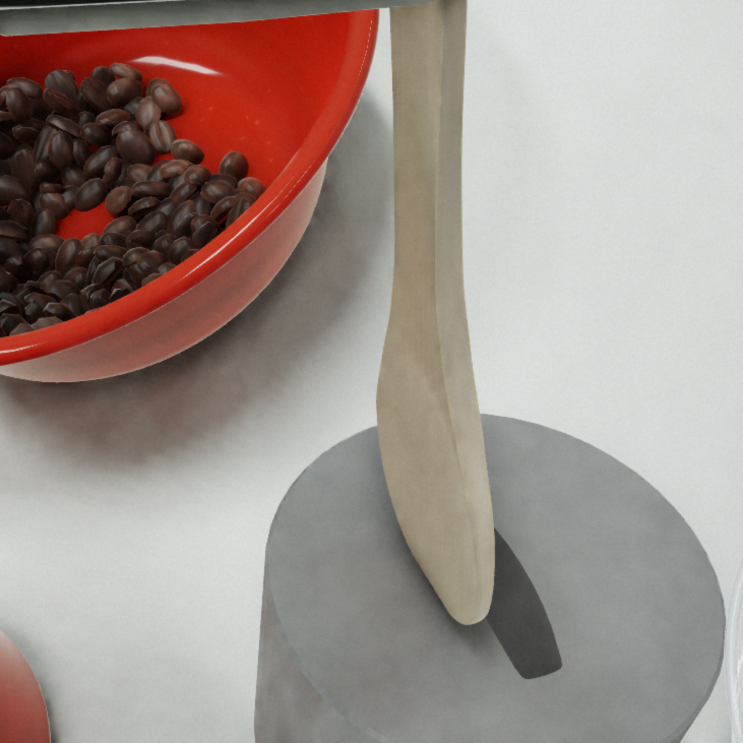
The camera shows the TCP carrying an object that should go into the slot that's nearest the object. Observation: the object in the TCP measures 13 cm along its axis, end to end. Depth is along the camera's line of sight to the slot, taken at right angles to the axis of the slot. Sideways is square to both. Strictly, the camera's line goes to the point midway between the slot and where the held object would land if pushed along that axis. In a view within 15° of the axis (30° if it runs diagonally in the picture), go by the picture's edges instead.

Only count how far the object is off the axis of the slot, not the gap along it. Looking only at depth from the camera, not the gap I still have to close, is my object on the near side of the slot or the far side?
It's on the near side.
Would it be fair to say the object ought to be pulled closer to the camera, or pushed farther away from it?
pushed
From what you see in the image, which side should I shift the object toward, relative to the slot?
The right
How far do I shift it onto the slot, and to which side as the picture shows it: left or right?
6.6 mm to the right
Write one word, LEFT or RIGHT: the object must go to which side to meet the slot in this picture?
RIGHT
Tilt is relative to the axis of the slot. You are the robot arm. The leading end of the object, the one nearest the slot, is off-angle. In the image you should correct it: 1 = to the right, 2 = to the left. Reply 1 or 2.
2
